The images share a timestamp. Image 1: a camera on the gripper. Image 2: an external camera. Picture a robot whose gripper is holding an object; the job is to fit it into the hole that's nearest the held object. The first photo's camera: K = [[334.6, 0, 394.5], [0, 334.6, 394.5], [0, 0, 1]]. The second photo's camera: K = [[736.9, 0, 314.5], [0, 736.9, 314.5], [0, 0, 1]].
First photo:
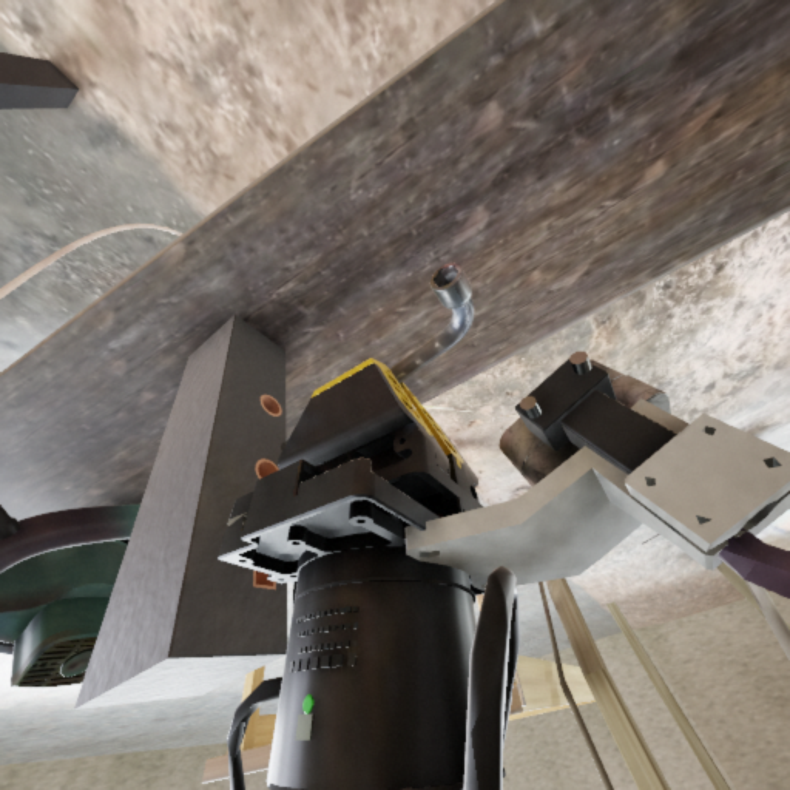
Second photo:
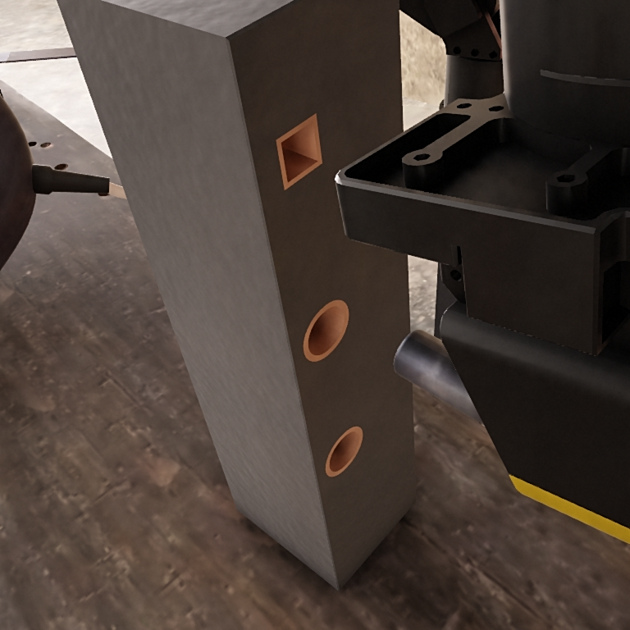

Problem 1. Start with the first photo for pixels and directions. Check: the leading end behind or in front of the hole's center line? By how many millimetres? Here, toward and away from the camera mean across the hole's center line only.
in front, 5 mm
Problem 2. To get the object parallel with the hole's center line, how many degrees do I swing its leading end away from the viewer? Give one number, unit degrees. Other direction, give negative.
1
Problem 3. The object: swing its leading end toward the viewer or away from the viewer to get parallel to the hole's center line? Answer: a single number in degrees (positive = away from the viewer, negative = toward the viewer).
1
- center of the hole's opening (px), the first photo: (268, 472)
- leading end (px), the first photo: (289, 451)
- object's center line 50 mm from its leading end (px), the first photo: (353, 404)
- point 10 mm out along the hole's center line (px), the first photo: (280, 464)
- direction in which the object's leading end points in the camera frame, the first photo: [-0.78, 0.56, 0.26]
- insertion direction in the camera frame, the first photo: [-0.79, 0.55, 0.27]
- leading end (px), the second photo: (407, 350)
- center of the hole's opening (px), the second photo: (326, 331)
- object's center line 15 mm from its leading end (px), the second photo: (453, 375)
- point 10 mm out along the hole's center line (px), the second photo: (353, 345)
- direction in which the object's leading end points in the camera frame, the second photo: [-0.75, -0.42, 0.52]
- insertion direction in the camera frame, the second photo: [-0.74, -0.40, 0.54]
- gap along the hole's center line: 24 mm
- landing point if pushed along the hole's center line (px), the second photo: (339, 314)
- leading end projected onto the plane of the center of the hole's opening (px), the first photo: (260, 472)
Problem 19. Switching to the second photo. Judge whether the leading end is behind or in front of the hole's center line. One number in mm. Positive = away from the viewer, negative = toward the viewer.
2
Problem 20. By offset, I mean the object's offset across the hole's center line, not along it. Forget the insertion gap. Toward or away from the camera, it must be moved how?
Toward the camera
